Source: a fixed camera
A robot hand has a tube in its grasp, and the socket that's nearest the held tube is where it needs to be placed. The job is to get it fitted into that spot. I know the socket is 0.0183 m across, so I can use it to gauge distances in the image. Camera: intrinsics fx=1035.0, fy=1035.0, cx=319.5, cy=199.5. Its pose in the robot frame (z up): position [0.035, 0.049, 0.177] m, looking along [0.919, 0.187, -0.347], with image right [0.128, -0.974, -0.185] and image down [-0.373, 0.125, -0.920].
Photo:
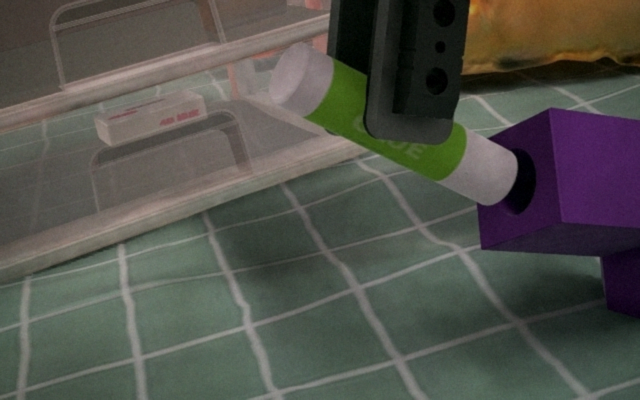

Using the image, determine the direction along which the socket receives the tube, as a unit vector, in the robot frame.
[0.52, -0.76, -0.39]
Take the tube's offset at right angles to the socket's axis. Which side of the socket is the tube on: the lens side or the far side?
the far side
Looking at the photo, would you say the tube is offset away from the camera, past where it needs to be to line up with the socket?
Yes
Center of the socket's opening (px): [514, 181]
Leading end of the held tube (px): [497, 178]
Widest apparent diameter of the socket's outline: 68 px
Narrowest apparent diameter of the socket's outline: 43 px
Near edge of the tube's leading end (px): [516, 180]
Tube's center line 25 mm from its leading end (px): [427, 143]
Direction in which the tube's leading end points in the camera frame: [0.81, 0.36, 0.46]
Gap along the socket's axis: 3.3 mm
